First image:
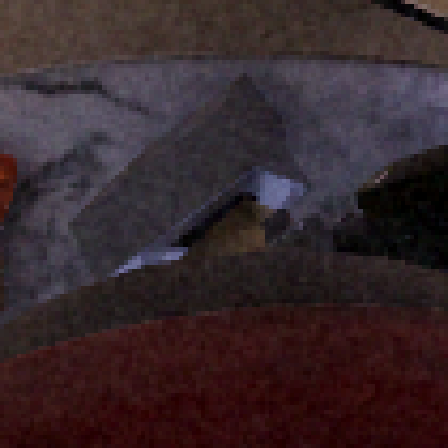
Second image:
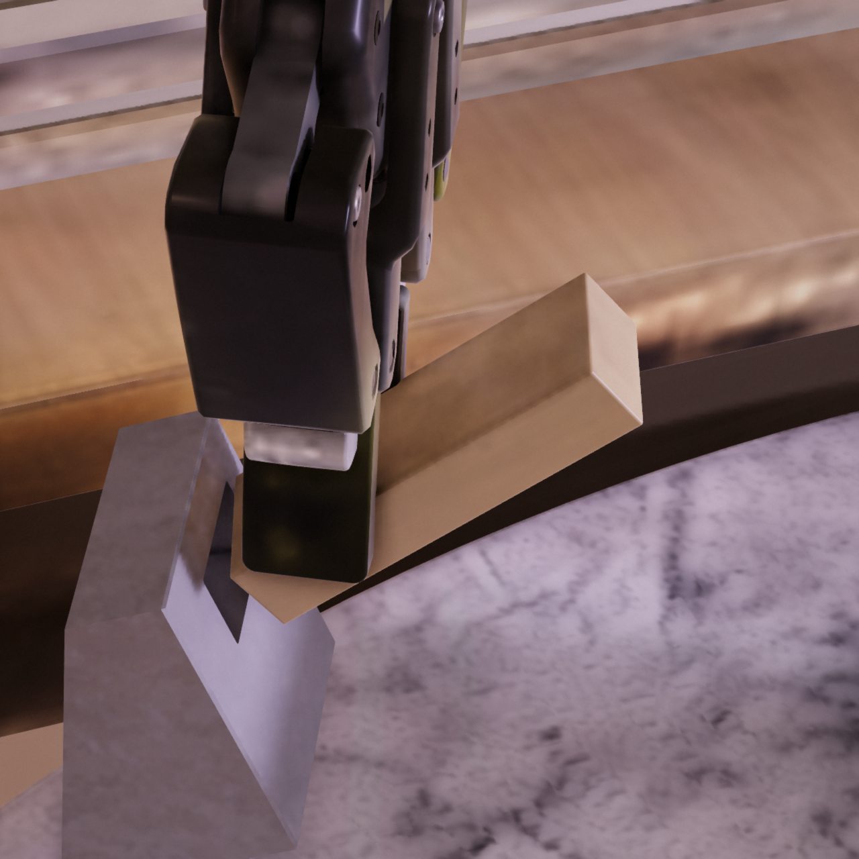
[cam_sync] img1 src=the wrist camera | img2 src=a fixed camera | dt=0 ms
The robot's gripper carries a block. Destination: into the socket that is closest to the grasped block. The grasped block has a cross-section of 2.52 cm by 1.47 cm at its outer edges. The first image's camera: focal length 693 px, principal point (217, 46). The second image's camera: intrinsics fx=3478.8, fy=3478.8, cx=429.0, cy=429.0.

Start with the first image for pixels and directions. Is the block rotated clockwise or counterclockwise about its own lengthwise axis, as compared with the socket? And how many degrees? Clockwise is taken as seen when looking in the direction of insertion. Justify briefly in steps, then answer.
Across its leading end, its midline runs from (193, 264) to (261, 202)
Matched to the socket, that would run from (191, 263) to (263, 203)
So it's rolled about 5° counterclockwise
So: Counterclockwise, 5°
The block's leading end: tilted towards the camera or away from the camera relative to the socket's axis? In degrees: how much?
Away, 17°
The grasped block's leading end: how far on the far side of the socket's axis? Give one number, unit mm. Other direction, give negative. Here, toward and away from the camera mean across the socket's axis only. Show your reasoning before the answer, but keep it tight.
The first image: leading end at (227, 234), socket at (213, 222)
The second image: leading end at (258, 550), socket at (232, 561)
Let g be the gap along the axis, d the offset away from the first image's camera, and s the offset to the right in the first image
s ≈ 1.6 mm
In the first image it looks 4.5 mm out along the axis: 0.97 g + 0.24 d = 4.5
In the second image it looks -1.0 mm across the axis (down is positive): 0.93 d - 0.38 s = -1.0
Solving: g = 4.7 mm, d = -0.4 mm
So: -0.4
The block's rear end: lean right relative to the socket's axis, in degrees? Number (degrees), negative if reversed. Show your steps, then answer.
Leading end at (227, 234)
10 mm back along its center line: (244, 264)
If it were straight, that would be at (246, 267)
The difference has a component of 0.6 px left
At about 3.93 px/mm, that's 0.6 / 3.93 = 0.2 mm
Its rear end leans asin(0.2 / 10) = 1° that way, so its leading end points right
So: -1
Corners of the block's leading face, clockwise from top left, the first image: (177, 259), (246, 195), (275, 209), (209, 269)
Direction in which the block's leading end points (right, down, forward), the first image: [-0.43, -0.59, 0.68]
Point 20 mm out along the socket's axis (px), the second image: (339, 539)
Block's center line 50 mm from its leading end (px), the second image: (490, 417)
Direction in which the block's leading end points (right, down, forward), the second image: [-0.79, 0.46, 0.41]
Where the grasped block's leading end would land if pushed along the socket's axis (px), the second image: (233, 555)
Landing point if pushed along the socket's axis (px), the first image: (218, 218)
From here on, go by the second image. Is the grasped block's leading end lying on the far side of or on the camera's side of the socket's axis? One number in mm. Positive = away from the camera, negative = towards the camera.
1.4
